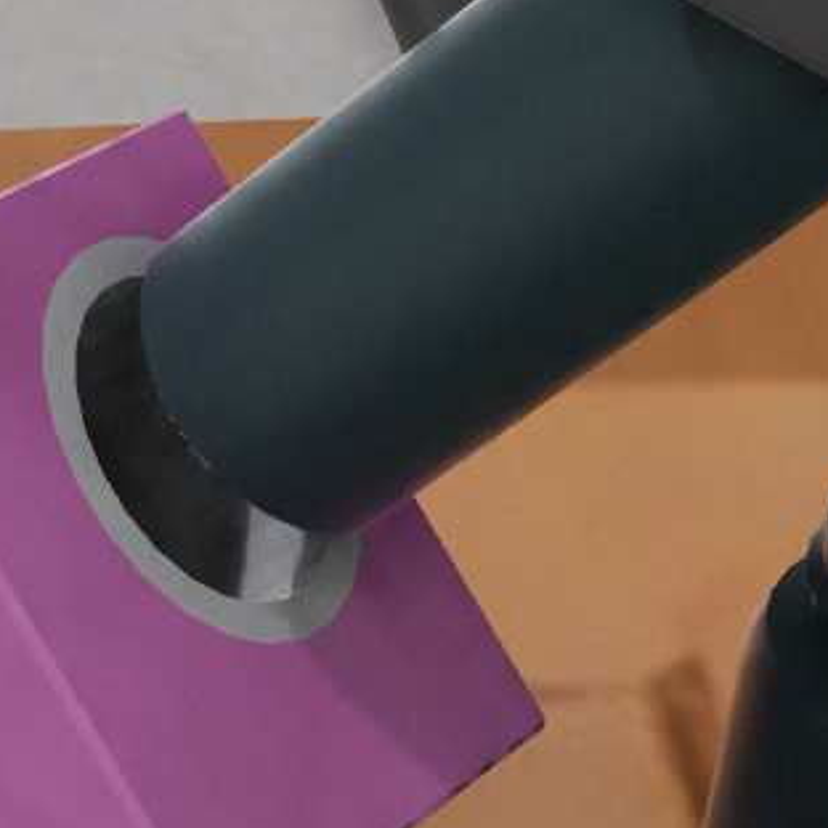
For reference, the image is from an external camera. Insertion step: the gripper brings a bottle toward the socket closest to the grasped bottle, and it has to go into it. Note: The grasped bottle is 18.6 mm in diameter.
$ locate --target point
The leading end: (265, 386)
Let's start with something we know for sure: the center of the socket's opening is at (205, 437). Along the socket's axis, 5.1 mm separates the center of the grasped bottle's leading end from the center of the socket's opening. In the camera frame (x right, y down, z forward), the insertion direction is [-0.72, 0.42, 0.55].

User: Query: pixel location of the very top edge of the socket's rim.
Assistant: (113, 282)
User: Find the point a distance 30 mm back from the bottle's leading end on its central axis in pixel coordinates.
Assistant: (651, 100)
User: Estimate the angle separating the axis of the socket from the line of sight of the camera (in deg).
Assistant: 55 deg
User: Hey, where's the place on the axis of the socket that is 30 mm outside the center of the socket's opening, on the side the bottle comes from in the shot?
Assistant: (619, 192)
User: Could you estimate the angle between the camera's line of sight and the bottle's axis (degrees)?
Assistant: 53 deg
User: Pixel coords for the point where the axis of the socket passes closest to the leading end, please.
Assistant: (272, 397)
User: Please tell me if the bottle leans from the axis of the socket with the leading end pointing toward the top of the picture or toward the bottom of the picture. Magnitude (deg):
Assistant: down, 5 deg
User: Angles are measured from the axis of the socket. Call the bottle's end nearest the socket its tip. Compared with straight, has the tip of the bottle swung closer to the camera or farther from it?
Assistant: farther
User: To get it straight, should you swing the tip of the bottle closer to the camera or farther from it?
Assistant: closer
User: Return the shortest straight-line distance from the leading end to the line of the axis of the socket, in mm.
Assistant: 0.7 mm
